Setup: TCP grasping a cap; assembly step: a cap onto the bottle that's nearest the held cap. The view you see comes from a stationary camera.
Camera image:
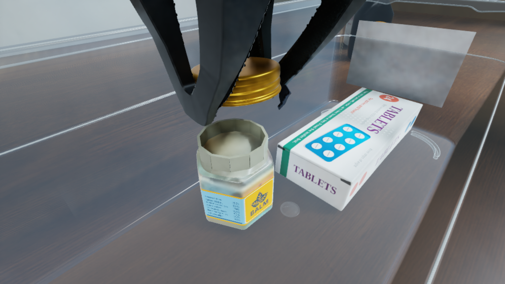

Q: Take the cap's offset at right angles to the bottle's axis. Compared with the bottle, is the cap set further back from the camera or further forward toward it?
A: Further back
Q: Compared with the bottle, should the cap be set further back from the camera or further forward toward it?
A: Further forward
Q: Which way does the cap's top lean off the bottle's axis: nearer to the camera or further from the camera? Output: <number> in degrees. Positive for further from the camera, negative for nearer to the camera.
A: 6
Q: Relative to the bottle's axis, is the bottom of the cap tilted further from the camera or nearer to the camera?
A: nearer
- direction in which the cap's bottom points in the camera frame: [0.06, 0.87, 0.50]
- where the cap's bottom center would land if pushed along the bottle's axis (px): (239, 129)
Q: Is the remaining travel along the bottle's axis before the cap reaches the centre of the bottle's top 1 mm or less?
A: no
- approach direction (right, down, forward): [0.01, 0.81, 0.58]
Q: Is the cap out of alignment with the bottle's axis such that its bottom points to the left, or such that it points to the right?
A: right
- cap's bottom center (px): (237, 90)
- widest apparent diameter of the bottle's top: 70 px
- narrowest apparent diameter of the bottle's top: 39 px
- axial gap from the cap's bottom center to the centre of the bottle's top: 21.3 mm
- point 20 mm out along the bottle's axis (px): (229, 99)
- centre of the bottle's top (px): (232, 135)
